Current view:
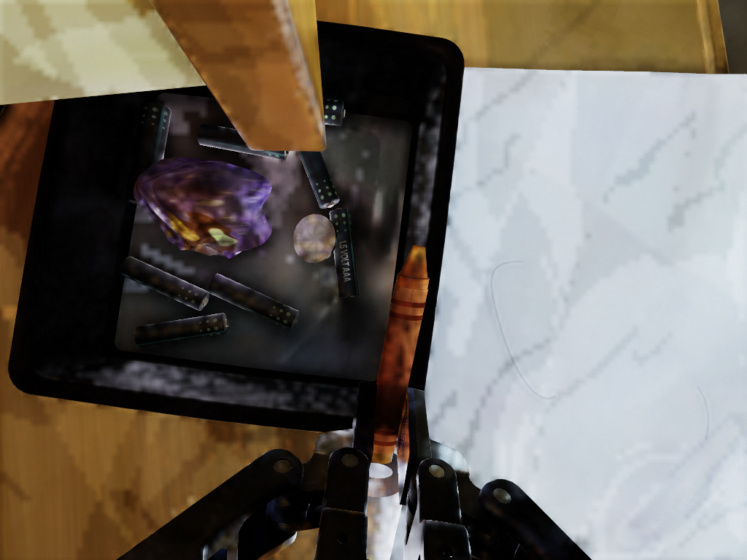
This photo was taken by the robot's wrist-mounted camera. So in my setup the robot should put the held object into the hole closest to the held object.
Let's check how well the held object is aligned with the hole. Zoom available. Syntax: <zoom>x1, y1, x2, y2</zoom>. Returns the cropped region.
<zoom>300, 370, 450, 520</zoom>
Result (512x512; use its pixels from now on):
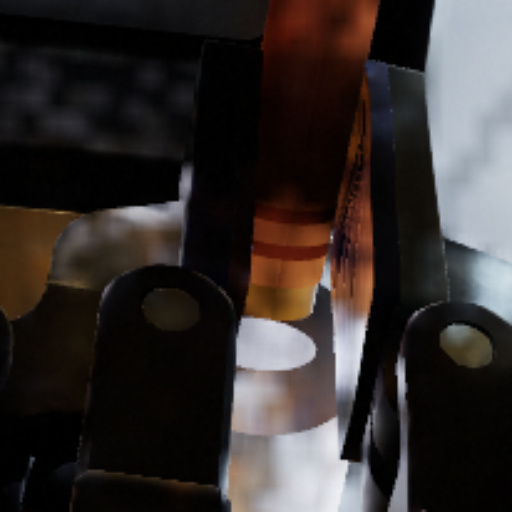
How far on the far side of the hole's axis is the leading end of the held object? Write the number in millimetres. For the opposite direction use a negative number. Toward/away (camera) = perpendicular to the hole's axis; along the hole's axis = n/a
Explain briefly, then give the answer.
Leading end at [264, 307], hole at [256, 343]
Gap along the axis ≈ 2.5 mm
Pushed straight in, it lands at [261, 322]
Its miss has a component of 21.2 px farther from the camera
Scale that way ≈ 6.54 px/mm
Offset = 21.2 / 6.54 = 3.2 mm
Answer: 3.2
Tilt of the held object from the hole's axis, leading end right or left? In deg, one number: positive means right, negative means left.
0
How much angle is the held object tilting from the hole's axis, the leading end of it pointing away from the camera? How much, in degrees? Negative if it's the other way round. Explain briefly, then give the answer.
If it were straight, the held object would be seen about 45° from end-on
It's seen about 51° from end-on
Its back end leans 51 - 45 = 6° farther from the camera, so its leading end points closer to the camera
Answer: -6
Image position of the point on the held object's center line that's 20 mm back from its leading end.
[292, 163]
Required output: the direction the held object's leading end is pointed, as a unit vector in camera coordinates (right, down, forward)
[-0.16, 0.92, 0.35]
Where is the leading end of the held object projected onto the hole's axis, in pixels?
[259, 327]
